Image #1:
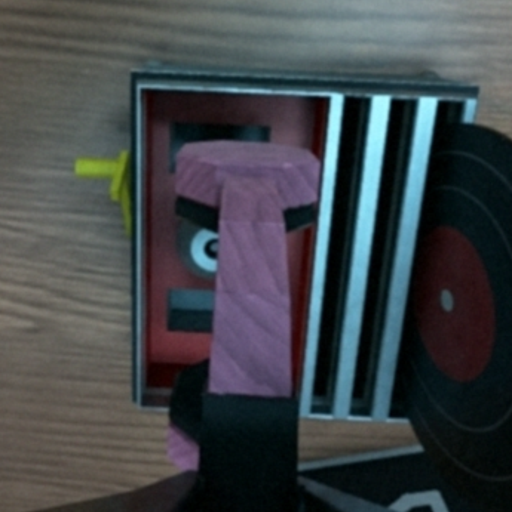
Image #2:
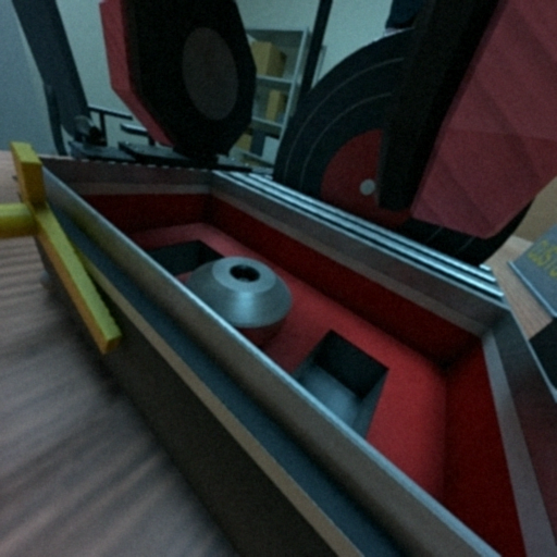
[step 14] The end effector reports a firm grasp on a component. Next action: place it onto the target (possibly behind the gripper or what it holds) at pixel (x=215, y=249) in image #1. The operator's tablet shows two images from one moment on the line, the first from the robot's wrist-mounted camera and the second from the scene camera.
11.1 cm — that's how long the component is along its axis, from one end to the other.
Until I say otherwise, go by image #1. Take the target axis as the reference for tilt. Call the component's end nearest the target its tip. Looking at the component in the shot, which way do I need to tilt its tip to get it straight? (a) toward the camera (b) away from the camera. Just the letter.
a

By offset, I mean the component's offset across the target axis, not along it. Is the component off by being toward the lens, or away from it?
Toward the lens, 3.0 mm.

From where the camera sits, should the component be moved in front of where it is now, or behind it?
behind

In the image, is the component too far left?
No

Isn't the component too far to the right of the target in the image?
Yes
